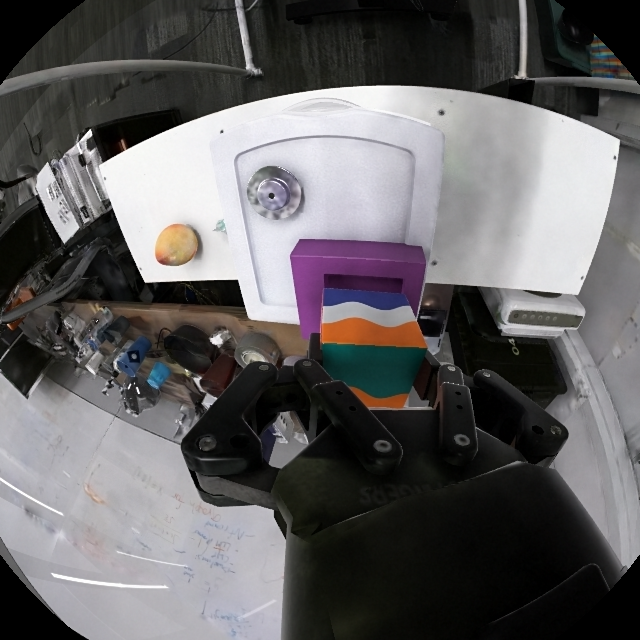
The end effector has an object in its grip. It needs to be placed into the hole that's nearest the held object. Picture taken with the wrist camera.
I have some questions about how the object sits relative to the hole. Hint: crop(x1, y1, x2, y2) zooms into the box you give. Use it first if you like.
crop(250, 180, 480, 410)
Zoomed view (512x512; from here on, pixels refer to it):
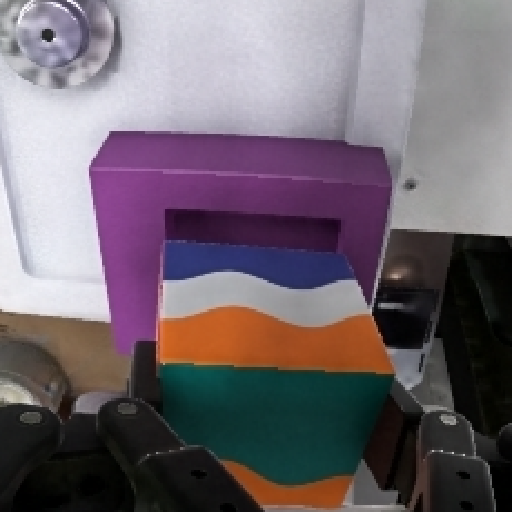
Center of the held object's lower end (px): [244, 320]
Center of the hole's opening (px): [252, 285]
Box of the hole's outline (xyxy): [163, 208, 346, 352]
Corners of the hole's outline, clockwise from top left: [163, 208], [346, 220], [326, 352], [172, 340]
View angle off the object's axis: 37°
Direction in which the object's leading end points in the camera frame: [0.03, -0.58, 0.82]
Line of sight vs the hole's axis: 39°
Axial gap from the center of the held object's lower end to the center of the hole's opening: 27 mm
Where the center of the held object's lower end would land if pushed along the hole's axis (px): [250, 270]

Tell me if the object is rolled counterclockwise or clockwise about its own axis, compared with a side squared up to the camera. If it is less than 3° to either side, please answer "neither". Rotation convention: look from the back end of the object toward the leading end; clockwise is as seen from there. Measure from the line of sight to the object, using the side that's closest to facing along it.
Clockwise

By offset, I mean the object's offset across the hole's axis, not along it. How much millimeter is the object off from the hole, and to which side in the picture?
1 mm to the left

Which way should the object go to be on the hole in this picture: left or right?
right

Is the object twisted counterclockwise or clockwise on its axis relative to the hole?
Clockwise

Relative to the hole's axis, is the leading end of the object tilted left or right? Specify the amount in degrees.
Left, 10°

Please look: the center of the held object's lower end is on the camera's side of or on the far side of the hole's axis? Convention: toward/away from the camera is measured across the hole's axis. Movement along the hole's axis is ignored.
Camera's side

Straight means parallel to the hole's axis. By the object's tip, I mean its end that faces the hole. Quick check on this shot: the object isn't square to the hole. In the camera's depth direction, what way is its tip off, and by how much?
Away from the camera, 7°

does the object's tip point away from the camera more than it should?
yes
